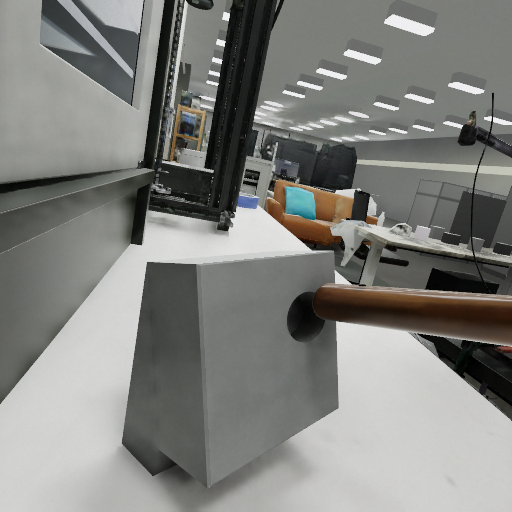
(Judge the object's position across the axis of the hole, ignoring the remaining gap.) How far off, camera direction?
4 mm too far from the camera.
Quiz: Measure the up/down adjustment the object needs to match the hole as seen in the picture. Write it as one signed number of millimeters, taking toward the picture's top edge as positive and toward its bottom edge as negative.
-6 mm
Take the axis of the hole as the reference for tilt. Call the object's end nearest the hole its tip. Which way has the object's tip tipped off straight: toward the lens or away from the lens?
Toward the lens, by 3°.
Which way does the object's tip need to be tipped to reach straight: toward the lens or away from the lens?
Away from the lens, by 3°.
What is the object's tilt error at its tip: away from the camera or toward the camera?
The tip is off by 3° toward the camera.
